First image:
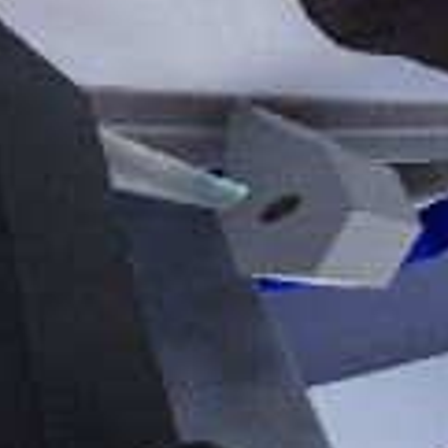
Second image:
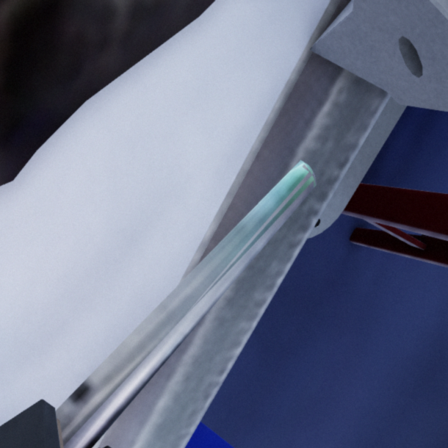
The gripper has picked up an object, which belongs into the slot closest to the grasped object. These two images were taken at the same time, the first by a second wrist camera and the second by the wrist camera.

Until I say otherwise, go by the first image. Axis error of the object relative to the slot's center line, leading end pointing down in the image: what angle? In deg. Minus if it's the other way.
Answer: 1
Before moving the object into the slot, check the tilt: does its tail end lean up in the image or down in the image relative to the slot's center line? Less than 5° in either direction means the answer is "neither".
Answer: neither
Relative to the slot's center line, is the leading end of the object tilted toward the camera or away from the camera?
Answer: Away
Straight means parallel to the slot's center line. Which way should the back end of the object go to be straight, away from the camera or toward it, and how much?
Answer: Away from the camera, 2 degrees.
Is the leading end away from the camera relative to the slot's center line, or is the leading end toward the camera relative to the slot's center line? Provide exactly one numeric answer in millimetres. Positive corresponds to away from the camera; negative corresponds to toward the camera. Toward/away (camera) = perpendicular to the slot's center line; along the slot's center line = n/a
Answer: -4.8
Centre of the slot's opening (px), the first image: (281, 208)
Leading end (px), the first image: (232, 198)
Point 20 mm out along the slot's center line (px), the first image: (238, 197)
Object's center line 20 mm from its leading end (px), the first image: (184, 184)
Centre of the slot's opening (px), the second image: (410, 57)
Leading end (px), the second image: (310, 170)
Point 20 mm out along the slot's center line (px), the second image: (341, 135)
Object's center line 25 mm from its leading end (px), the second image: (226, 262)
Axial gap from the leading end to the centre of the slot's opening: 31.0 mm
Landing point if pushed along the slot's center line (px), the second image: (421, 45)
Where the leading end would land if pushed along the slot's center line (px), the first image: (299, 215)
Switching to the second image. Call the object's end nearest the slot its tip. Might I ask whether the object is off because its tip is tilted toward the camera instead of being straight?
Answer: No
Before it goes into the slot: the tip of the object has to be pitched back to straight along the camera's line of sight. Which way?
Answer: Toward the lens
